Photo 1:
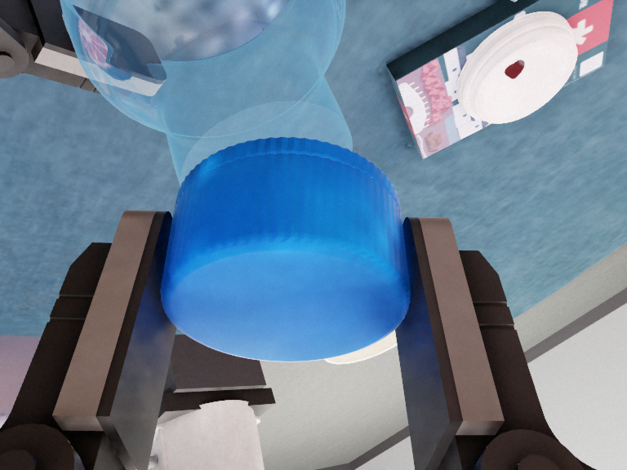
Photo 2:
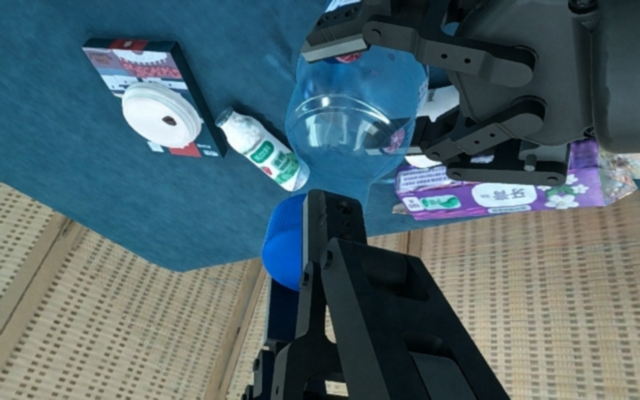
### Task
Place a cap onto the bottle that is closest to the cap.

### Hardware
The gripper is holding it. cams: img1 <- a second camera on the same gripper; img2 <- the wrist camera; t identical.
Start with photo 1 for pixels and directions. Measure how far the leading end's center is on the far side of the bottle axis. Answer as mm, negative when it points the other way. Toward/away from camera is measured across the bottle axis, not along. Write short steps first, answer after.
Photo 1: leading end at (288, 217), bottle at (270, 170)
Photo 2: leading end at (315, 228), bottle at (326, 210)
Let g be the gap along the axis, d the offset away from photo 1's camera, and s the offset to the right in photo 1
s ≈ 0.2 mm
In photo 1 it looks 9.2 mm out along the axis: 0.77 g + 0.64 d = 9.2
In photo 2 it looks -2.4 mm across the axis (right is positive): -1.0 d + 0.02 s = -2.4
Solving: g = 9.9 mm, d = 2.4 mm
Answer: 2.4
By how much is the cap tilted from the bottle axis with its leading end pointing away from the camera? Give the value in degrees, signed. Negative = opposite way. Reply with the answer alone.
6
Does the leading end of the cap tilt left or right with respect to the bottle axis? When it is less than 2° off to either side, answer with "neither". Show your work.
Leading end at (288, 217)
20 mm back along its center line: (286, 314)
If it were straight, that would be at (324, 311)
The difference has a component of 36.3 px left
At about 6.14 px/mm, that's 36.3 / 6.14 = 5.9 mm
Its back end leans asin(5.9 / 20) = 17° that way, so its leading end points right
Answer: Right
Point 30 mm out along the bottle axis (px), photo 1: (320, 305)
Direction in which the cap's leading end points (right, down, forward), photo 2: [0.09, -0.64, 0.76]
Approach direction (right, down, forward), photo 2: [0.22, -0.82, 0.53]
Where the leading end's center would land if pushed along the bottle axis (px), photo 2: (320, 209)
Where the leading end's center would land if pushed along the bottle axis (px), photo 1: (273, 177)
